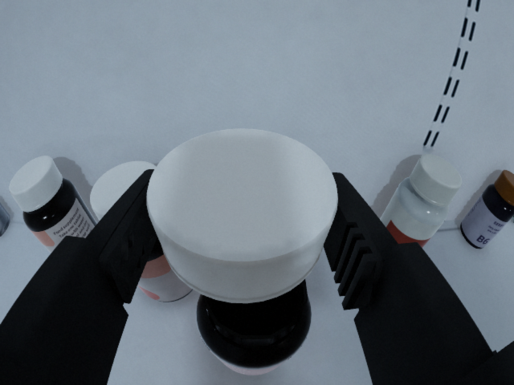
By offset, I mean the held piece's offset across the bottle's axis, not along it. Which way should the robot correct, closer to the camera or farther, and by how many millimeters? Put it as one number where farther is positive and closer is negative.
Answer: -6.0 mm

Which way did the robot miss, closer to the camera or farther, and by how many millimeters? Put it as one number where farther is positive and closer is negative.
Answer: +6.0 mm

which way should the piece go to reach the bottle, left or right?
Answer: right
